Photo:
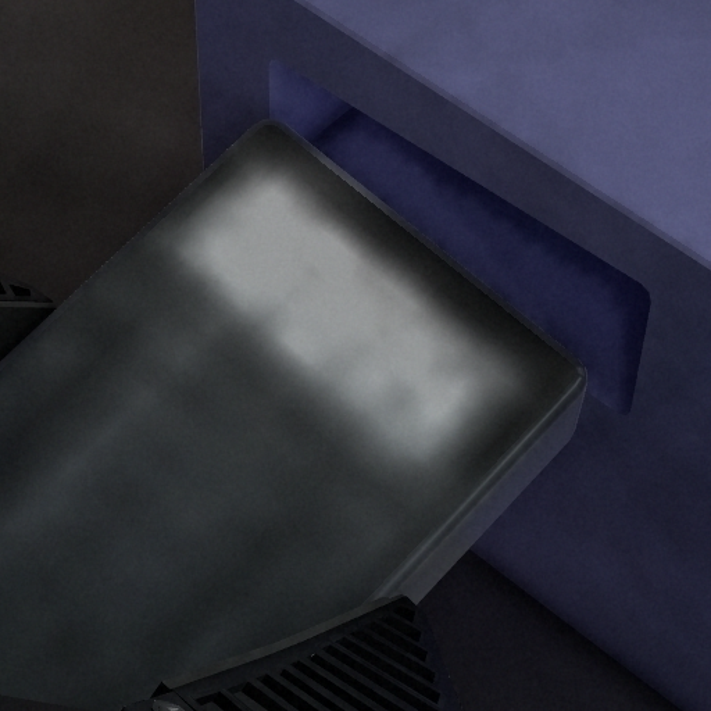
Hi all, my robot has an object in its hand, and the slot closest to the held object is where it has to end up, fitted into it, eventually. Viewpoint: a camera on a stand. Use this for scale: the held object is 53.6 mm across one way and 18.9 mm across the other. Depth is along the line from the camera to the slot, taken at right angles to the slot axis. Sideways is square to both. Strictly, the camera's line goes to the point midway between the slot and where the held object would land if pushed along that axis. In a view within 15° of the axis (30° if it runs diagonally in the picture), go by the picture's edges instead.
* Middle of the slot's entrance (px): [446, 226]
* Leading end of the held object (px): [426, 261]
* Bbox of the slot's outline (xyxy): [269, 60, 649, 414]
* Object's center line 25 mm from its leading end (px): [287, 400]
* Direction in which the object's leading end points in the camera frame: [0.68, -0.66, 0.33]
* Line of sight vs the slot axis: 59°
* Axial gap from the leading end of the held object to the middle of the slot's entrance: 2 mm
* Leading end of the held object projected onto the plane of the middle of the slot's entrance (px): [437, 252]
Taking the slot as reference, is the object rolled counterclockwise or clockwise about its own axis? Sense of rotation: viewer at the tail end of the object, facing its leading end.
Clockwise
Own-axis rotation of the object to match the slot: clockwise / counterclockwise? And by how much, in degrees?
10° counterclockwise
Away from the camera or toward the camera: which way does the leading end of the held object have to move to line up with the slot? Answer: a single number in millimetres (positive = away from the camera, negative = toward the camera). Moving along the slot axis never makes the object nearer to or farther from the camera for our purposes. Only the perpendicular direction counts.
-6
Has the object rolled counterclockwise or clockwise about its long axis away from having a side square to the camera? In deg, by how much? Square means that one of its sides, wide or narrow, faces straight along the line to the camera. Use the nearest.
16° counterclockwise
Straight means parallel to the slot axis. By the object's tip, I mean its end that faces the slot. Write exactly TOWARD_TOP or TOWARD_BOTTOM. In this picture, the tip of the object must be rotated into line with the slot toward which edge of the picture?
TOWARD_BOTTOM
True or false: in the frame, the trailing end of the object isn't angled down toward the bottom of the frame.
False
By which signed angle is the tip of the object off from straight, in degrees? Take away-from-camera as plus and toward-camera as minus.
-11°
